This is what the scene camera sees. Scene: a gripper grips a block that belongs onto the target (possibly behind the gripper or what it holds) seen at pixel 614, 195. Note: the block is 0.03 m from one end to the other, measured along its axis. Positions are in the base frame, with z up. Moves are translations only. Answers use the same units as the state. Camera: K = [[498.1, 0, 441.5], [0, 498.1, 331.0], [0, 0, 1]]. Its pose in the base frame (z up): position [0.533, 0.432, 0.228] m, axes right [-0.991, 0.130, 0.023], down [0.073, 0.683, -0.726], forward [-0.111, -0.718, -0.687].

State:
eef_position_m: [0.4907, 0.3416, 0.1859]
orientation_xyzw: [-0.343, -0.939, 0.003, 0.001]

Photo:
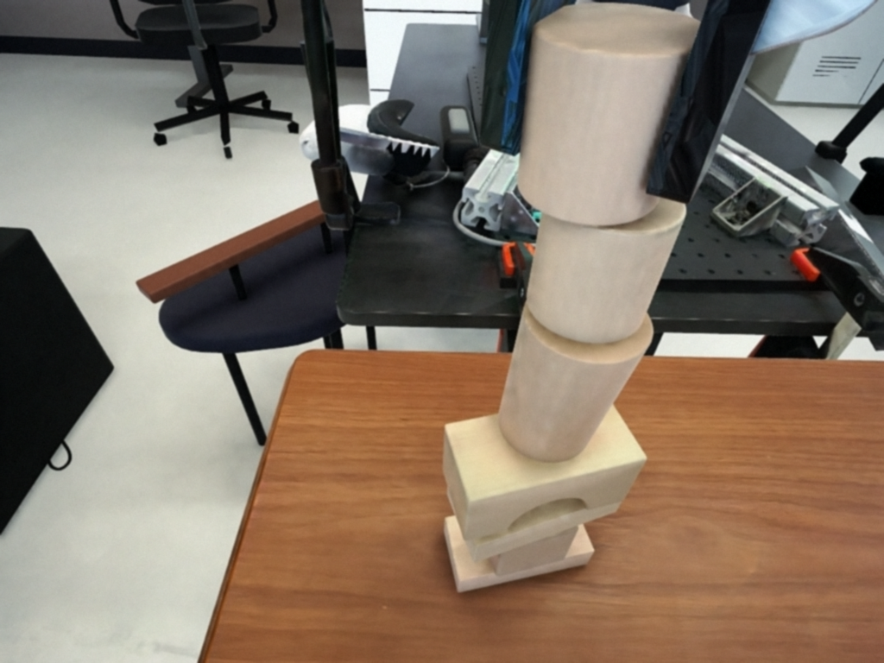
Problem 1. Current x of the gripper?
0.4907 m
